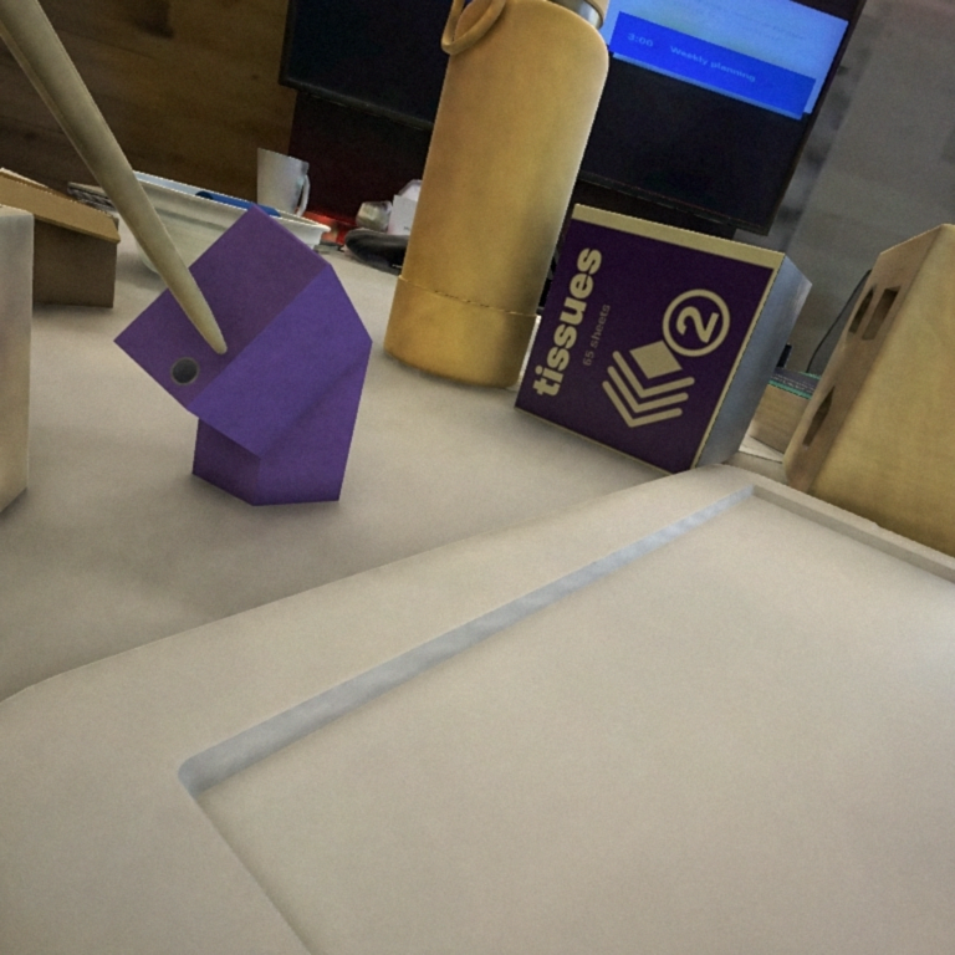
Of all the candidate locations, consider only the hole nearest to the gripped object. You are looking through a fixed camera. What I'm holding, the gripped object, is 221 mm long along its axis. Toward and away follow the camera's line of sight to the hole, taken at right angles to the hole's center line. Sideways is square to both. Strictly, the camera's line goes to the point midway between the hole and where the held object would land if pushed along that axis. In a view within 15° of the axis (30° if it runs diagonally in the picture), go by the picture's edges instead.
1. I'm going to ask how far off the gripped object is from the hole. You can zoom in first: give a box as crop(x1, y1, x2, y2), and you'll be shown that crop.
crop(100, 260, 320, 480)
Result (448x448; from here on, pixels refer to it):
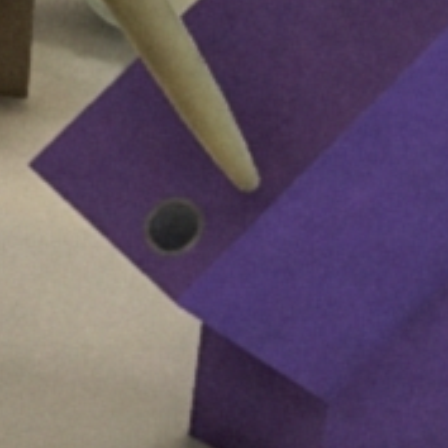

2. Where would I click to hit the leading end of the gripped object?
(249, 183)

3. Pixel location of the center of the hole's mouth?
(173, 226)

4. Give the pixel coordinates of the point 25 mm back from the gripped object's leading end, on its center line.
(168, 52)

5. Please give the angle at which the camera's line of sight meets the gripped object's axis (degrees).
29 degrees

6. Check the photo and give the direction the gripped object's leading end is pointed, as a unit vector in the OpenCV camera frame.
[-0.13, 0.24, 0.96]

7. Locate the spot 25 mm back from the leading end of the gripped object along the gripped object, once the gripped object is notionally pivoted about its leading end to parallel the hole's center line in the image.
(106, 53)

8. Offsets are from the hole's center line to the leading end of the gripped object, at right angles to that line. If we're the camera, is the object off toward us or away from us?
toward us

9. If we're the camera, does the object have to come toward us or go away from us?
away from us

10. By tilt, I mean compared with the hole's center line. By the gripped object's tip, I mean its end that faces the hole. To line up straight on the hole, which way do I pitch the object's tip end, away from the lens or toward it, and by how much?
Toward the lens, 9°

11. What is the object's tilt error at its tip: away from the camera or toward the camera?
The tip is off by 9° away from the camera.

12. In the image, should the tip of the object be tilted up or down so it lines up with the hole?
up
